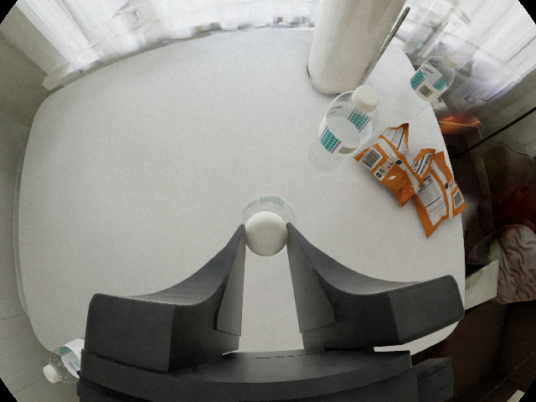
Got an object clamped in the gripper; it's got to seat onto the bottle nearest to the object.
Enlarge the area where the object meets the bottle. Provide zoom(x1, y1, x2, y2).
zoom(230, 190, 330, 290)
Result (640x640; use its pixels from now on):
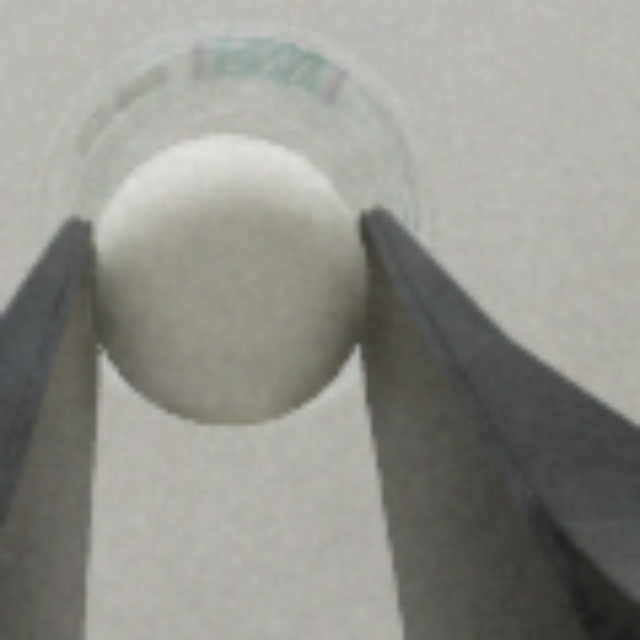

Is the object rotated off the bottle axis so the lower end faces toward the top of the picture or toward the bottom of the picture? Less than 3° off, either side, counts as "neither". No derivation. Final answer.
Up

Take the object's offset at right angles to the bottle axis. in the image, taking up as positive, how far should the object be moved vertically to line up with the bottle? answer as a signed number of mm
+8.9 mm

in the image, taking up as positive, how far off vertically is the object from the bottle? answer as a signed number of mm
-8.9 mm
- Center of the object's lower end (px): (226, 269)
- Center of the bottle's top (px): (240, 199)
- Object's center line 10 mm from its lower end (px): (230, 295)
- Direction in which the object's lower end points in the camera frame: [-0.05, -0.12, 0.99]
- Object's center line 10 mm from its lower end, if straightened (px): (226, 266)
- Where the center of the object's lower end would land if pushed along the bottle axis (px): (227, 273)
